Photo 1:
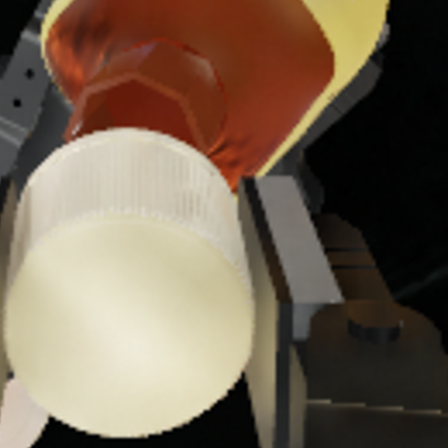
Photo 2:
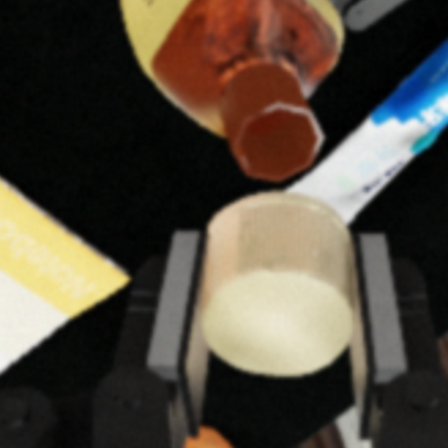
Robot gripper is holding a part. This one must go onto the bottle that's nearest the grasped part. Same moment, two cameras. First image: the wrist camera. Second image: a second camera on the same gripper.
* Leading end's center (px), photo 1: (129, 232)
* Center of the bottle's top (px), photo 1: (134, 142)
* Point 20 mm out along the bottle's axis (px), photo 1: (102, 185)
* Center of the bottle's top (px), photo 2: (278, 143)
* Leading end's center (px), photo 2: (278, 244)
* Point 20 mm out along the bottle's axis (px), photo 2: (296, 190)
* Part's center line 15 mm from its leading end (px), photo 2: (277, 291)
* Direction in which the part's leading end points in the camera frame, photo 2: [-0.05, -0.44, 0.90]
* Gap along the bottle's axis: 37 mm
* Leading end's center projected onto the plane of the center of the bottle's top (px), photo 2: (246, 149)
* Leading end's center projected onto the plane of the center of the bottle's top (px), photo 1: (183, 143)
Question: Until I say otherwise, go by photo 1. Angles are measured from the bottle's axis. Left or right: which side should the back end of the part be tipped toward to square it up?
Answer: Left
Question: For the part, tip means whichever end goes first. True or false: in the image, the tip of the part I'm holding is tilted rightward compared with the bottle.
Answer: False
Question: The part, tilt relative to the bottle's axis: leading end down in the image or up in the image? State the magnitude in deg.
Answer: 2.6 degrees up
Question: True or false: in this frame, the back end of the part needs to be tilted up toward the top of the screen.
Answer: True
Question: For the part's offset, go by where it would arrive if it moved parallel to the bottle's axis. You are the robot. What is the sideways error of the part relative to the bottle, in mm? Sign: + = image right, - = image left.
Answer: +8 mm
